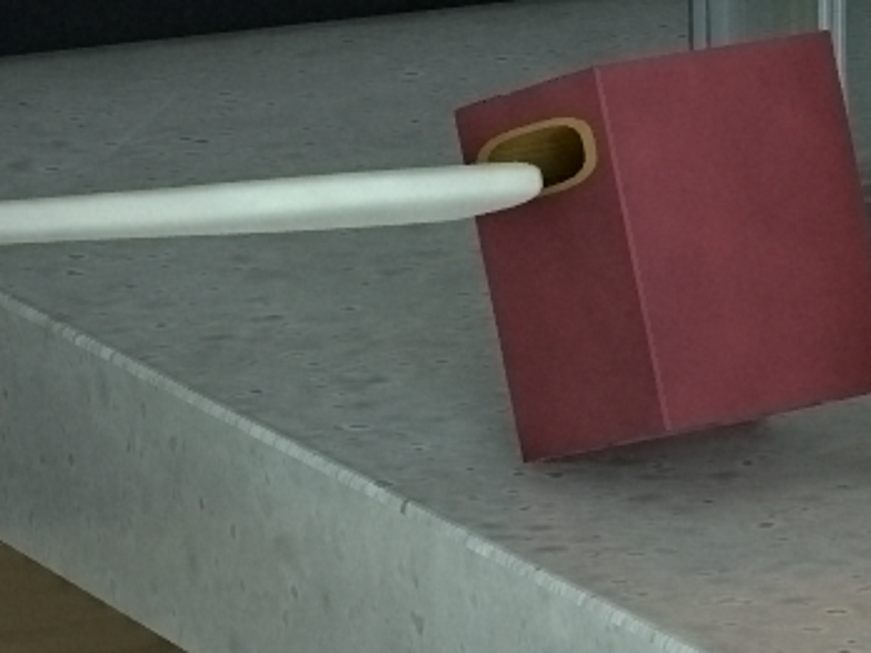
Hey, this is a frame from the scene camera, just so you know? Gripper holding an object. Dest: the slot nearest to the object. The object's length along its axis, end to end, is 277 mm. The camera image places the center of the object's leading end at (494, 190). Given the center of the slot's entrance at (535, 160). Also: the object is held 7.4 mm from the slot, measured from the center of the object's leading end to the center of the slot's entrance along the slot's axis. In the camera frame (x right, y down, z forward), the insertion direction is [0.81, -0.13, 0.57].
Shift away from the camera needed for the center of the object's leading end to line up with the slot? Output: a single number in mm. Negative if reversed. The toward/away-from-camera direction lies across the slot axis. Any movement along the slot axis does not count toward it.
+0.3
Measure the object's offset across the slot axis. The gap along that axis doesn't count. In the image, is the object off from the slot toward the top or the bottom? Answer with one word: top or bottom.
bottom
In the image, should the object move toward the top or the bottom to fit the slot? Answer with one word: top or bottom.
top
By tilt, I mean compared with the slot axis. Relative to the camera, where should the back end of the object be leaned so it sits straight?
Away from the camera
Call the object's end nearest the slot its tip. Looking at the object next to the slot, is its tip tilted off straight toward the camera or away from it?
Its tip is tilted off away from the camera.
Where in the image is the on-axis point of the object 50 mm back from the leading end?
(220, 209)
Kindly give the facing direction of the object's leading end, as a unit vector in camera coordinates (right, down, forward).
[0.66, -0.04, 0.75]
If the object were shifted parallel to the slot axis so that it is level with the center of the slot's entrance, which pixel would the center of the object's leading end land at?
(540, 183)
